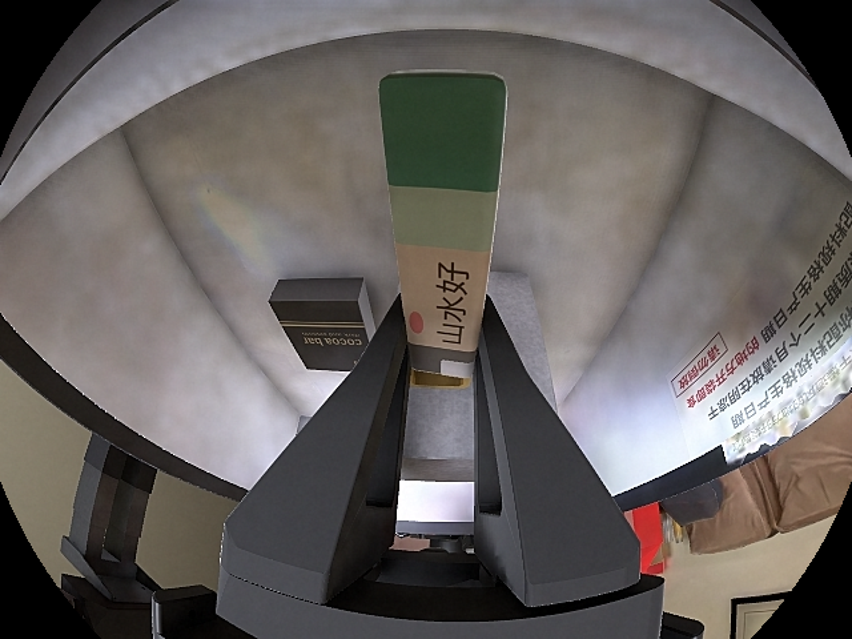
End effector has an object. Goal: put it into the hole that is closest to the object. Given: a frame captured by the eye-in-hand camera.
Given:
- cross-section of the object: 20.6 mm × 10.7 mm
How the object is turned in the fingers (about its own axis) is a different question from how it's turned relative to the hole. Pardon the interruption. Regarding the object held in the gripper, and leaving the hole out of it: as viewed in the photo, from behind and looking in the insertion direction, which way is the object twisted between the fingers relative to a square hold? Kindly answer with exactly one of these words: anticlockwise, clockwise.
clockwise
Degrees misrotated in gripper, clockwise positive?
+8°
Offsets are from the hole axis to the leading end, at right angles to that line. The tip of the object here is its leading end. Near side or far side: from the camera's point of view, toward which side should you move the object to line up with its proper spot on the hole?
Far side
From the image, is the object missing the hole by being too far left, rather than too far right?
No
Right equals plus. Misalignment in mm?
1.8 mm
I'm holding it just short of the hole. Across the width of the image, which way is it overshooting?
To the right.
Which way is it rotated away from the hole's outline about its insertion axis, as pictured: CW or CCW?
CW
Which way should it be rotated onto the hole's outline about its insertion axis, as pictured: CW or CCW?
CCW
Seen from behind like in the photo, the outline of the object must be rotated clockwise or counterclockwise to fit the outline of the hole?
counterclockwise
